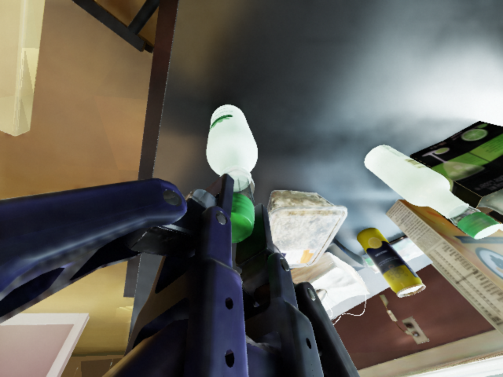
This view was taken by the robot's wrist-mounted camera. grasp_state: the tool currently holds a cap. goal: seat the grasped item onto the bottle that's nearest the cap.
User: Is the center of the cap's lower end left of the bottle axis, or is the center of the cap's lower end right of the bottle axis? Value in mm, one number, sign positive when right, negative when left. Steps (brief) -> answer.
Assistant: Leading end at (233, 208), bottle at (238, 203)
Gap along the axis ≈ 4.1 mm
Pushed straight on, it lands at (233, 203)
Its miss has a component of 5.5 px left
Scale that way ≈ 1.55 px/mm
Offset = 5.5 / 1.55 = 3.5 mm
Answer: -3.5

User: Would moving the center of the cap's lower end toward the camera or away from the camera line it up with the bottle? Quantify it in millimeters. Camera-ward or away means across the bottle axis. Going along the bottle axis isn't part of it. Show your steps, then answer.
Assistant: Leading end at (233, 208), bottle at (238, 203)
Gap along the axis ≈ 4.1 mm
Pushed straight on, it lands at (233, 203)
Its miss has a component of 0.2 px toward the camera
Scale that way ≈ 1.14 px/mm
Offset = 0.2 / 1.14 = 0.2 mm
Answer: away, 0.2 mm

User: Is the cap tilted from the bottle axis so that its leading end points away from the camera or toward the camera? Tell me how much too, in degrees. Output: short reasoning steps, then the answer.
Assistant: If it were straight, the cap would be seen about 44° from end-on
It's seen about 41° from end-on
Its rear end leans 44 - 41 = 3° toward the camera, so its leading end points away from the camera
Answer: away, 3°

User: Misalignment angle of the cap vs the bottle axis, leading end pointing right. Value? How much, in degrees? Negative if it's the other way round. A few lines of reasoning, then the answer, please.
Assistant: Leading end at (233, 208)
10 mm back along its center line: (232, 219)
If it were straight, that would be at (234, 220)
The difference has a component of 2.5 px left
At about 1.73 px/mm, that's 2.5 / 1.73 = 1.4 mm
Its rear end leans asin(1.4 / 10) = 8° that way, so its leading end points right
Answer: 8
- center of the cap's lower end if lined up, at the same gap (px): (239, 207)
